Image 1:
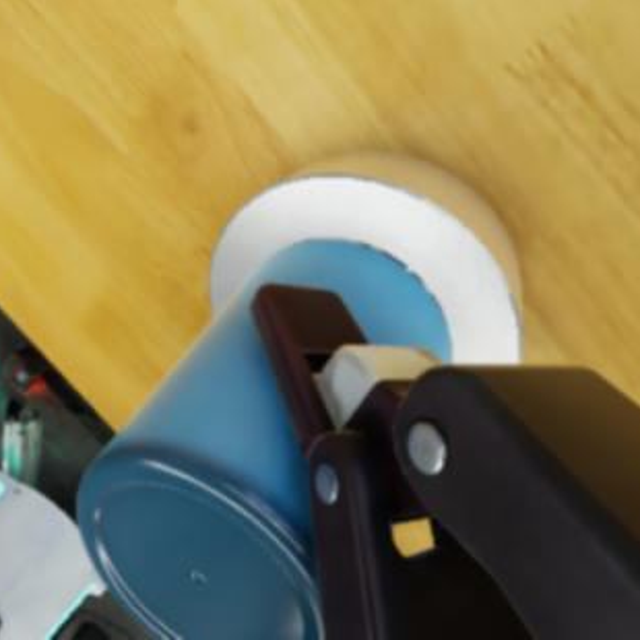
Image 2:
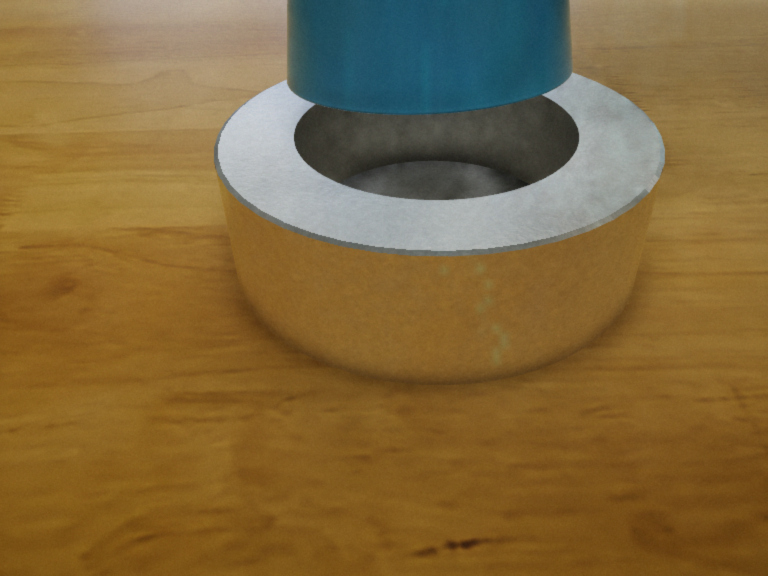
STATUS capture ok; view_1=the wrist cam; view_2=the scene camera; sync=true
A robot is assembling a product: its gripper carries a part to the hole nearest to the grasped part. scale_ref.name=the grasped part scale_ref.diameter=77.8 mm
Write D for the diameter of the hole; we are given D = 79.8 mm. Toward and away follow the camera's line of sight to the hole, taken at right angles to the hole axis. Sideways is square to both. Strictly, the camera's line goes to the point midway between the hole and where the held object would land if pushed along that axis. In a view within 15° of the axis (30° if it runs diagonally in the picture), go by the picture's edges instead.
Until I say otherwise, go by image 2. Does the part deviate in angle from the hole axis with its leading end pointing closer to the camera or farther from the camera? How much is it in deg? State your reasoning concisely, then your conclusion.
Leading end at (427, 70)
10 mm back along its center line: (426, 32)
If it were straight, that would be at (428, 33)
The difference has a component of 1.3 px farther from the camera
At about 1.22 px/mm, that's 1.3 / 1.22 = 1.1 mm
Its tail end leans asin(1.1 / 10) = 6° that way, so its leading end points closer to the camera
Answer: 6 deg closer
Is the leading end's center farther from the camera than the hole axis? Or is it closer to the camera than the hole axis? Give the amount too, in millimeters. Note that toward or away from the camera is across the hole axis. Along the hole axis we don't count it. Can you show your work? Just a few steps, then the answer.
Image 2: leading end at (427, 70), hole at (434, 127)
Image 1: leading end at (335, 346), hole at (342, 334)
Let g be the gap along the axis, d the offset away from image 2's camera, and s the offset to the right in image 2
s ≈ -2.2 mm
In image 2 it looks 15.3 mm out along the axis: 0.91 g + 0.42 d = 15.3
In image 1 it looks 4.9 mm out along the axis: 0.64 g - 0.7 d + 0.33 s = 4.9
Solving: g = 14.4 mm, d = 5.2 mm
Answer: 5.2 mm farther
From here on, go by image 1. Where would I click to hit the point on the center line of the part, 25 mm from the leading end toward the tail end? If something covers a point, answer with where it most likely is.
(310, 388)
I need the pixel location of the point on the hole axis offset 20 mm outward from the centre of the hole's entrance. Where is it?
(322, 365)
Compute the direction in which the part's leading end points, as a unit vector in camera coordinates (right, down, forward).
[0.35, -0.33, 0.88]
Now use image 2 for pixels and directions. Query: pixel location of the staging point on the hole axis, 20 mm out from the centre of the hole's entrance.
(435, 57)
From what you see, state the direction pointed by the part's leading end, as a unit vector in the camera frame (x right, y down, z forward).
[0.06, 0.84, 0.53]
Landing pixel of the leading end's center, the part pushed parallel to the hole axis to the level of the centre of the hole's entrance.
(427, 119)
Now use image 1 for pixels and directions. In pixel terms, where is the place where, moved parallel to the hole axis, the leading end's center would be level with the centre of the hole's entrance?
(348, 324)
